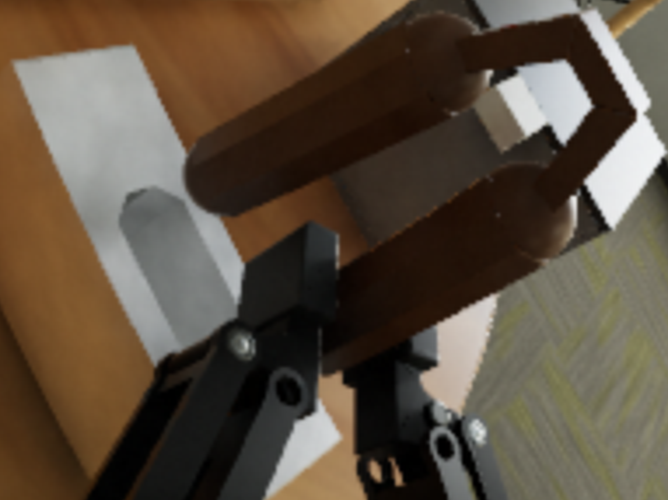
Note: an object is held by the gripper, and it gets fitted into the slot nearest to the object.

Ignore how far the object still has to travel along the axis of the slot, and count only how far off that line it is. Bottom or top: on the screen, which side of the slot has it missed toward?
top
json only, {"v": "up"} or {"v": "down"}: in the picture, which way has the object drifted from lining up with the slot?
{"v": "up"}
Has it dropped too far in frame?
No
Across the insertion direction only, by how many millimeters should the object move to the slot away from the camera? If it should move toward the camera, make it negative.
-7.8 mm
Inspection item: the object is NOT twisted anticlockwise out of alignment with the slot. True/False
False
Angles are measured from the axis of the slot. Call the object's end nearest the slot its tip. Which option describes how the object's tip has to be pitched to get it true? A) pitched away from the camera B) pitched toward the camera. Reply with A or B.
A
